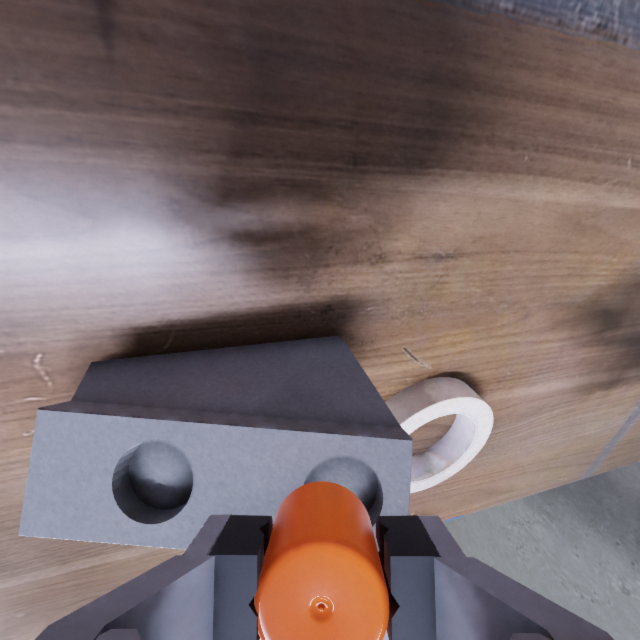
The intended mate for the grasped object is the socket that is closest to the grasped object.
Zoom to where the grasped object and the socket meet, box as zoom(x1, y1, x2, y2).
zoom(180, 310, 510, 640)
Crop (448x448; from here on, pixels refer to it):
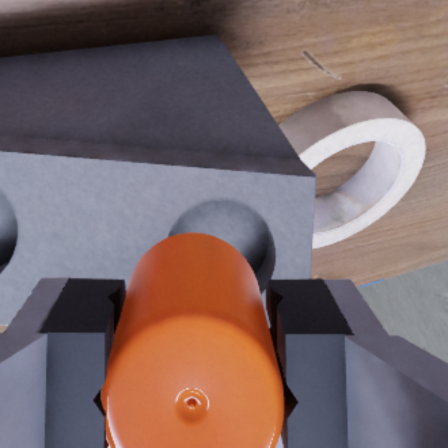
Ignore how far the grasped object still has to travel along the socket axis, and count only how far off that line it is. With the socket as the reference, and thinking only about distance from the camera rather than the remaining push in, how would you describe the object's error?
Closer to the camera than the target
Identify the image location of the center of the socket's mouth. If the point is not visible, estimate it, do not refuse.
(220, 254)
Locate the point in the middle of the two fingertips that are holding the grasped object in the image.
(195, 315)
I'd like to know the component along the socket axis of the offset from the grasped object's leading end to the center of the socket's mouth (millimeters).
34.5 mm
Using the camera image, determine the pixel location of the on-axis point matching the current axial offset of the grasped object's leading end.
(233, 340)
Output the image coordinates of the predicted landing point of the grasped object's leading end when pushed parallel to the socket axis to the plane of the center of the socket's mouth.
(191, 227)
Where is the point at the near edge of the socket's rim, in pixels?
(215, 197)
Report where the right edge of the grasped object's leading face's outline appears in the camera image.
(260, 295)
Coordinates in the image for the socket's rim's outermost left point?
(165, 259)
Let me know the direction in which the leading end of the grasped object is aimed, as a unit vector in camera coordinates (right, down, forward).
[0.01, 0.07, 1.00]
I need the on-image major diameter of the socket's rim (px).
115 px
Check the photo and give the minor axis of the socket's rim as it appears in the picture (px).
110 px
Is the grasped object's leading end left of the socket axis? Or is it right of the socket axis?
left
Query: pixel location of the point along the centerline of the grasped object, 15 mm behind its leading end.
(192, 358)
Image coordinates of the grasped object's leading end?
(193, 301)
